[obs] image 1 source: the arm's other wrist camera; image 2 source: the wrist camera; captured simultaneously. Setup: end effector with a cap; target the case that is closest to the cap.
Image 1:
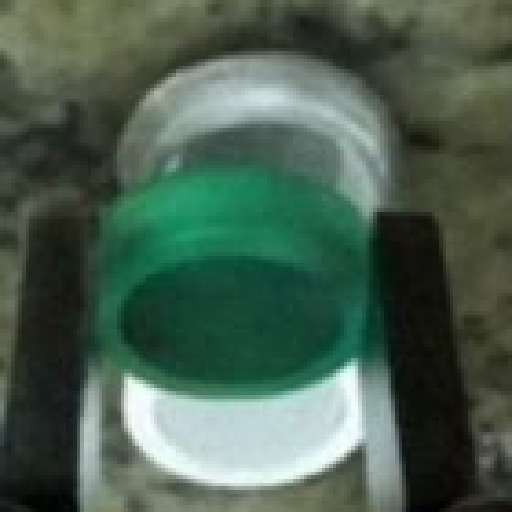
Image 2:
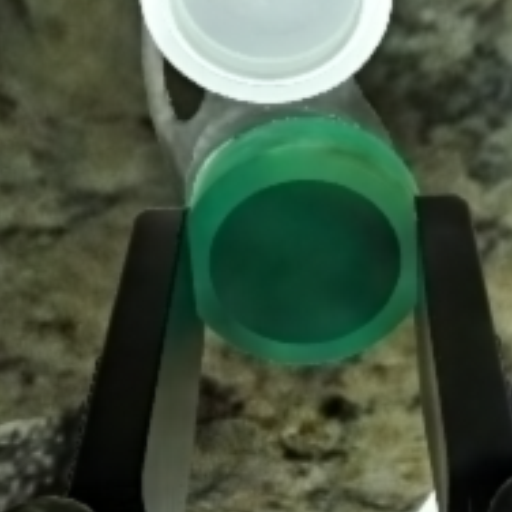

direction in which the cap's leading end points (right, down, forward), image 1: [-0.03, -0.74, 0.67]
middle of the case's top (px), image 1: (263, 206)
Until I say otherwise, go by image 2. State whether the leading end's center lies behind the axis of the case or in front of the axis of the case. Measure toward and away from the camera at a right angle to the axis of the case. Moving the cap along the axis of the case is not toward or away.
in front
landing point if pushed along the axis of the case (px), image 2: (307, 192)
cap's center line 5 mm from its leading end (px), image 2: (305, 244)
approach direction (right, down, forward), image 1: [-0.05, -0.66, 0.75]
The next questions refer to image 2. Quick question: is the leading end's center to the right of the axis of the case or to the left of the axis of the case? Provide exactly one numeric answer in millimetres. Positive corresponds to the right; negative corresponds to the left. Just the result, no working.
+3
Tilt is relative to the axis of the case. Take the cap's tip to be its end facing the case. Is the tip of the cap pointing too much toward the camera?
No
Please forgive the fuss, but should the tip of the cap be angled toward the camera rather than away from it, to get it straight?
Yes
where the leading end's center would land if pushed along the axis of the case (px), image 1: (230, 215)
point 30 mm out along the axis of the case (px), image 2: (268, 384)
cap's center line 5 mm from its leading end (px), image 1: (231, 291)
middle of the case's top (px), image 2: (281, 201)
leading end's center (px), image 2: (306, 221)
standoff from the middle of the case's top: 6 mm
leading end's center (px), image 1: (231, 253)
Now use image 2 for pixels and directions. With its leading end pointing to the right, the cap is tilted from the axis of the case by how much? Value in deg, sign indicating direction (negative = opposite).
-1
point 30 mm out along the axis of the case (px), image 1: (276, 425)
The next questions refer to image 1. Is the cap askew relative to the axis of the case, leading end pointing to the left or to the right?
right
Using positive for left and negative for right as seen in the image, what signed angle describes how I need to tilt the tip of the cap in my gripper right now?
2°
